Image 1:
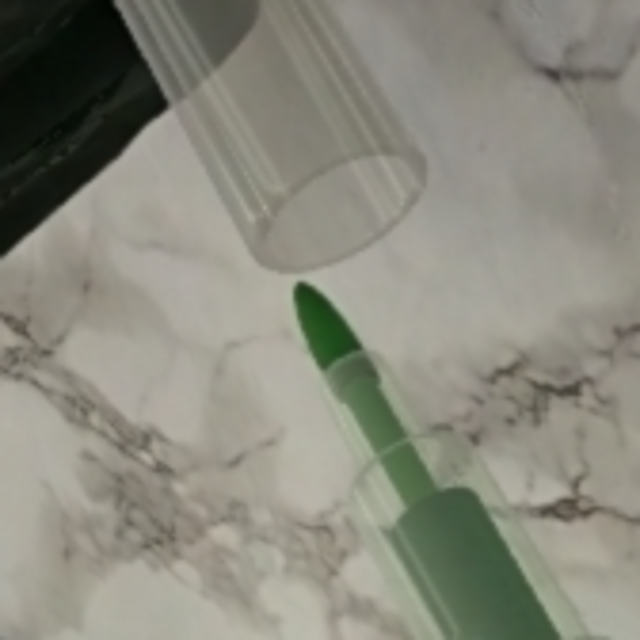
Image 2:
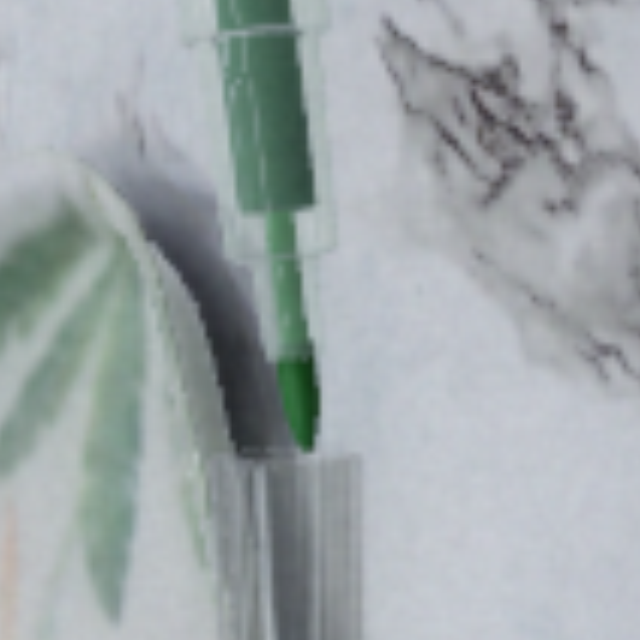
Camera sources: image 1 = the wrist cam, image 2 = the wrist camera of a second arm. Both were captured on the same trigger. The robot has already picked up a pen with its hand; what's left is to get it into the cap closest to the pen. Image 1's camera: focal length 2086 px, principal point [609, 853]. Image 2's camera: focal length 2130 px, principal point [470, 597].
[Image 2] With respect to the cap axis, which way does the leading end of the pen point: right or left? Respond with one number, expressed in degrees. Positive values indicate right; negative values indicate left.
6
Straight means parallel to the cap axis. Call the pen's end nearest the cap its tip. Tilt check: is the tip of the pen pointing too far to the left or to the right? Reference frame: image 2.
right
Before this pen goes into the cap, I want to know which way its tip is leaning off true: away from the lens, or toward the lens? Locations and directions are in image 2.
Toward the lens
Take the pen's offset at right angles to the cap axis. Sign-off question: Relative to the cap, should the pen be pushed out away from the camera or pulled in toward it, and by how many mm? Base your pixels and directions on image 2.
Out away from the camera, 4.9 mm
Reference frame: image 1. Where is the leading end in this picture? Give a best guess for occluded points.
[297, 282]
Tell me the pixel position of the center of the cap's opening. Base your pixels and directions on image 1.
[341, 210]
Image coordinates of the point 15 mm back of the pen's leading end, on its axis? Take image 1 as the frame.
[424, 502]
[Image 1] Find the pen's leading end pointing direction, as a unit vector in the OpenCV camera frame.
[-0.48, -0.84, 0.26]
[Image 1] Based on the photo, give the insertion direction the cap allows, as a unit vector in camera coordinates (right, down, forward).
[-0.49, -0.86, 0.15]
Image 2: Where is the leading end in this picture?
[307, 453]
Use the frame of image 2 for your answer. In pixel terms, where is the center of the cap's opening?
[287, 456]
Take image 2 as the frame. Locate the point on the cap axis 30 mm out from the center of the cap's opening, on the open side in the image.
[279, 4]
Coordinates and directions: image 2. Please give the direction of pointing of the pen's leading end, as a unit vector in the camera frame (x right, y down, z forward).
[0.11, 0.99, 0.11]
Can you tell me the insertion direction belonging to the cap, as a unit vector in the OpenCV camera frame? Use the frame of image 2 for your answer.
[0.01, 0.99, 0.15]
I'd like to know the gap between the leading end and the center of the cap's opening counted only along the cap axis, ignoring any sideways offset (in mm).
0.6 mm
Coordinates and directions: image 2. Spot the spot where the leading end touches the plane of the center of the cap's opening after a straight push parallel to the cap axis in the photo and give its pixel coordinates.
[307, 462]
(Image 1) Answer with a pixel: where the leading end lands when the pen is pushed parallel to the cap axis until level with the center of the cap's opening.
[292, 273]
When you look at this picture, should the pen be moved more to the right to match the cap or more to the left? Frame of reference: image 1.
right
